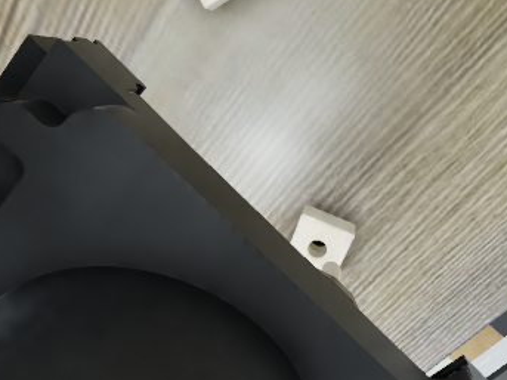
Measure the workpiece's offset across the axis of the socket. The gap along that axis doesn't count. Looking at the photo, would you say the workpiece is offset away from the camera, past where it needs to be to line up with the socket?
No

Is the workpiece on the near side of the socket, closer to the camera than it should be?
Yes

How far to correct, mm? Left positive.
9 mm

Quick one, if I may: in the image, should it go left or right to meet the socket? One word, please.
left
